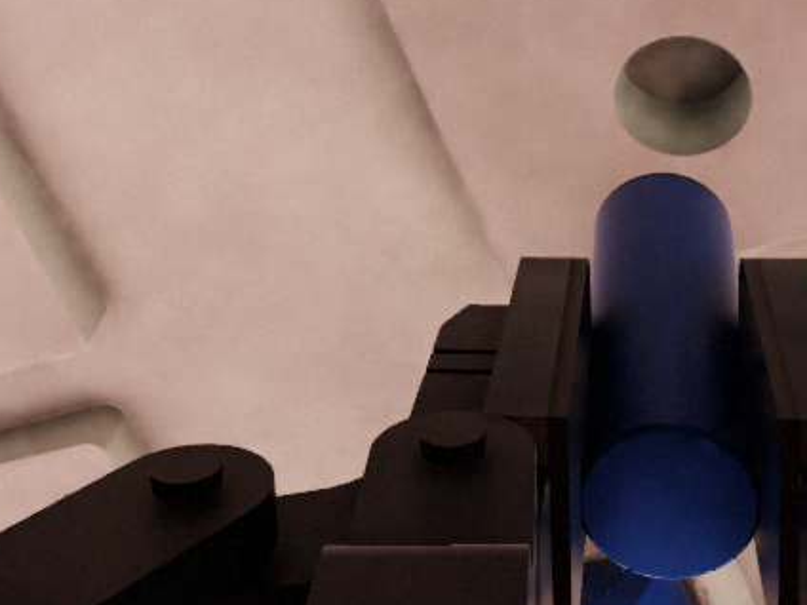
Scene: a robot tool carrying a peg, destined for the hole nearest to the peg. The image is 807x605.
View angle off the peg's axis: 28°
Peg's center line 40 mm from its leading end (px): (667, 440)
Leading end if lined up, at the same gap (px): (682, 175)

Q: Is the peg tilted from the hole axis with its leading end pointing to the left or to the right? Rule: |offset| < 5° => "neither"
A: neither

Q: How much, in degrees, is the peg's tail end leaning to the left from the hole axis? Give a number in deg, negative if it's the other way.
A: -1

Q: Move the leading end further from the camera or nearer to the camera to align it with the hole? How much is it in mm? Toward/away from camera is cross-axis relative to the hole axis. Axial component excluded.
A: Nearer, 7.9 mm
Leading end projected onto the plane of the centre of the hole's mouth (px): (664, 151)

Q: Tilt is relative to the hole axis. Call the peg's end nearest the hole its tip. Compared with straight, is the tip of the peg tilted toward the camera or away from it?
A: The tip is tilted 7° away from the camera.
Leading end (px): (662, 232)

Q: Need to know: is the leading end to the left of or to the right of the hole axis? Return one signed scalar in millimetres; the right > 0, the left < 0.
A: -2.2

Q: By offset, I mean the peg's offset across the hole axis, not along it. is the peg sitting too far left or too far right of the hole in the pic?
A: too far left
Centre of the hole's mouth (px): (682, 97)
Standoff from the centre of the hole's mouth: 18.0 mm
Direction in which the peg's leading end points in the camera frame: [0.10, -0.31, 0.95]
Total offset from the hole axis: 8.2 mm
